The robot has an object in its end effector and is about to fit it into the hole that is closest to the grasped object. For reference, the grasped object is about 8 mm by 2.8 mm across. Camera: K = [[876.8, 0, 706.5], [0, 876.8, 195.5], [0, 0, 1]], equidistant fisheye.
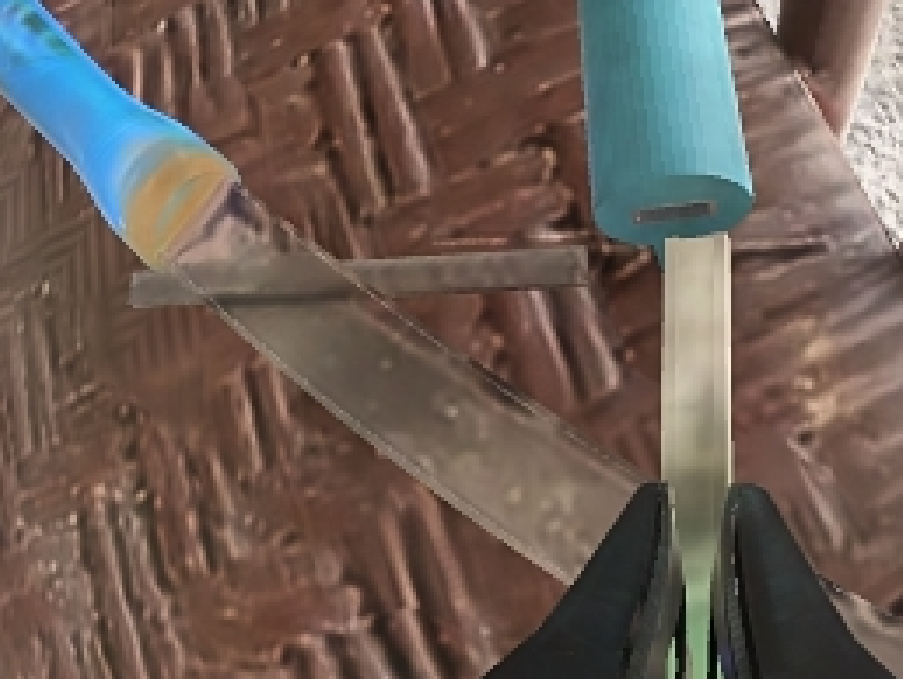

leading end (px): (697, 239)
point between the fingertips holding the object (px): (694, 530)
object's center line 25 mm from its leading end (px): (697, 427)
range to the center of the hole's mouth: 11.4 cm
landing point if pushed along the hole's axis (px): (694, 217)

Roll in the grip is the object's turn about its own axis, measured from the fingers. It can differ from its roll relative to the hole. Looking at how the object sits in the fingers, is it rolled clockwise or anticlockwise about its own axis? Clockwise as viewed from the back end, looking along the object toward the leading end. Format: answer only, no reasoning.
anticlockwise

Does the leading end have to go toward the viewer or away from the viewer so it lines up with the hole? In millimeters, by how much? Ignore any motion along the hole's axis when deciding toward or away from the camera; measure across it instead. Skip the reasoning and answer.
2.4 mm toward

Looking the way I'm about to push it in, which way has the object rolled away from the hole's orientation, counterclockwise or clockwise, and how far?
Counterclockwise, 13°.

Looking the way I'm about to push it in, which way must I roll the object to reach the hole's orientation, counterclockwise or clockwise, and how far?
Clockwise, 13°.

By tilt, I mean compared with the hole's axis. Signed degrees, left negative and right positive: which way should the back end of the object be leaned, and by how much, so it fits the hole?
+7°

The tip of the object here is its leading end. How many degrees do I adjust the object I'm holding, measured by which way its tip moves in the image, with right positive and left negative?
-7°

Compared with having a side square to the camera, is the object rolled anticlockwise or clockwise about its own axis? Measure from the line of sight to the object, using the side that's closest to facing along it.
anticlockwise
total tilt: 7 degrees
